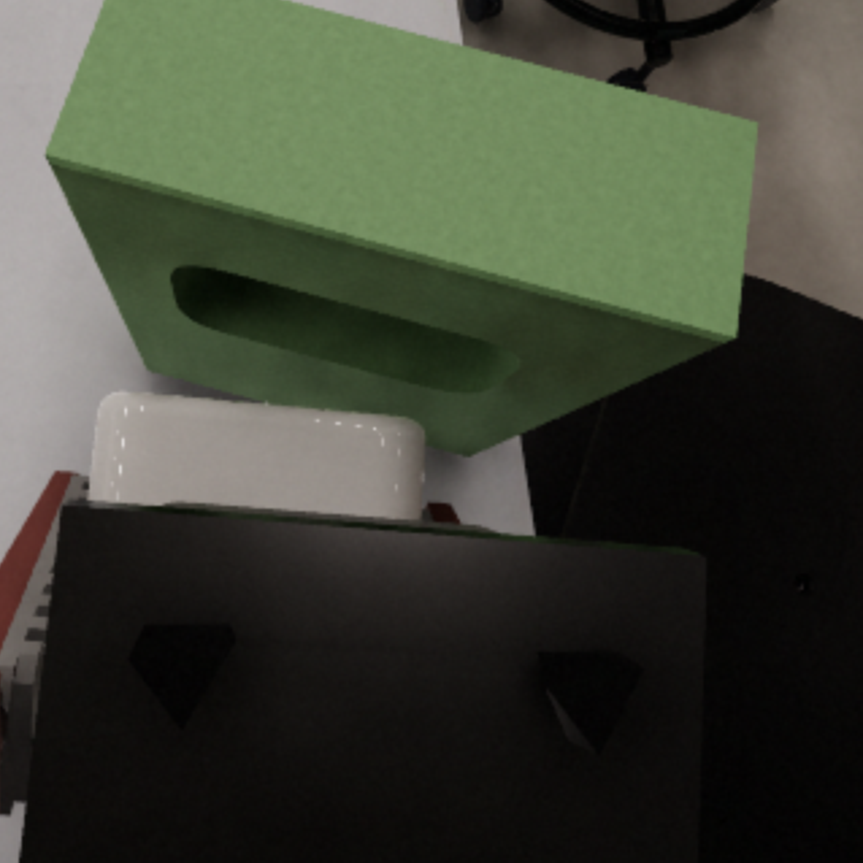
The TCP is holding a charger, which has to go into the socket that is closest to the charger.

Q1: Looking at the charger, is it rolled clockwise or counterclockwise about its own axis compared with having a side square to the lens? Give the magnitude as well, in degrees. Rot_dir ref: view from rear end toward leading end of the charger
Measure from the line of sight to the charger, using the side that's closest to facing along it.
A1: counterclockwise, 2 deg
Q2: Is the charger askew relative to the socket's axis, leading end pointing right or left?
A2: left
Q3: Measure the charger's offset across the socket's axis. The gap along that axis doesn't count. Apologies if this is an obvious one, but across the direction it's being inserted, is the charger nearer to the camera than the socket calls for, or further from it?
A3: further
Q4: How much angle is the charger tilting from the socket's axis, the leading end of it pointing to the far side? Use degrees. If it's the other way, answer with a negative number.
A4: -11
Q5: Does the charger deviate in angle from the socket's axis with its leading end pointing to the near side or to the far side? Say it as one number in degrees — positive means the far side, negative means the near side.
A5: -11
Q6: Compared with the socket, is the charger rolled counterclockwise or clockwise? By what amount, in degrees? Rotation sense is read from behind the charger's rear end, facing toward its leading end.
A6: counterclockwise, 2 deg
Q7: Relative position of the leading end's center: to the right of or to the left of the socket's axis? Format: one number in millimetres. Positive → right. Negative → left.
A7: -8
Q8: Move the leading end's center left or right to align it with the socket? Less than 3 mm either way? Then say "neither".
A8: right
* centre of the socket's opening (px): (337, 336)
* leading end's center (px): (265, 404)
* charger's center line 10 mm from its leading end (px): (259, 470)
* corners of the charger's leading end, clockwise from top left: (91, 389), (130, 391), (406, 416), (433, 420)
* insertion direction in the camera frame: [0.25, -0.92, 0.29]
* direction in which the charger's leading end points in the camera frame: [0.09, -0.99, 0.11]
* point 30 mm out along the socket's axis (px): (287, 534)
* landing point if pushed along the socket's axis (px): (285, 329)
